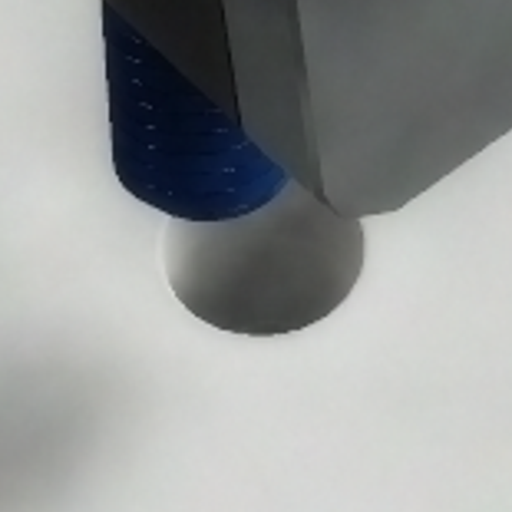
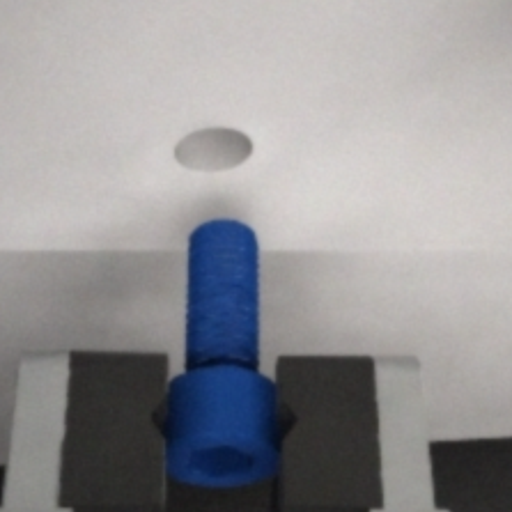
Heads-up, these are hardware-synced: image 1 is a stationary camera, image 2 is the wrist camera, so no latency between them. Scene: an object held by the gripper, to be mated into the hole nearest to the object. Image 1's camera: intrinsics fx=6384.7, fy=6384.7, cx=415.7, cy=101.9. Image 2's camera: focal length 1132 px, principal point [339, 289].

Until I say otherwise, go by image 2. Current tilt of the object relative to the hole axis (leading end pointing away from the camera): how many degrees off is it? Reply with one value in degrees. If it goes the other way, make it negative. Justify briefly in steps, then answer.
If it were straight, the object would be seen about 59° from end-on
It's seen about 54° from end-on
Its back end leans 59 - 54 = 5° towards the camera, so its leading end points away from the camera
Answer: 5
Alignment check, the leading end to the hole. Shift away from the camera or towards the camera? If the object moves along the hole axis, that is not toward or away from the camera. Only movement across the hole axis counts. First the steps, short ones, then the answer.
Image 2: leading end at [223, 240], hole at [213, 152]
Image 1: leading end at [204, 158], hole at [262, 247]
Let g be the gap along the axis, d the offset away from image 2's camera, and s the offset to the right in image 2
s ≈ -0.2 mm
In image 2 it looks 10.2 mm out along the axis: 0.82 g + 0.58 d = 10.2
In image 1 it looks 4.0 mm out along the axis: 0.54 g - 0.58 d - 0.61 s = 4.0
Solving: g = 10.4 mm, d = 3.0 mm
Answer: Towards
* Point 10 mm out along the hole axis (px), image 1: [256, 124]
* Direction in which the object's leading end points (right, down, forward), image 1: [0.02, 0.68, 0.74]
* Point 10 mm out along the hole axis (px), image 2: [223, 223]
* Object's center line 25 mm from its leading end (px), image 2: [221, 434]
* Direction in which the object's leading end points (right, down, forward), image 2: [-0.05, -0.83, 0.56]
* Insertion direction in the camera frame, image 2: [-0.16, -0.87, 0.46]
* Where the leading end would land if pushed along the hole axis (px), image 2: [214, 166]
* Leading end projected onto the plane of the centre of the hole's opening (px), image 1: [212, 286]
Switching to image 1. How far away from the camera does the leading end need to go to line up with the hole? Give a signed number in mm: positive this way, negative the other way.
1.9
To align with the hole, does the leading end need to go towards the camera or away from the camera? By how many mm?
Away, 1.9 mm
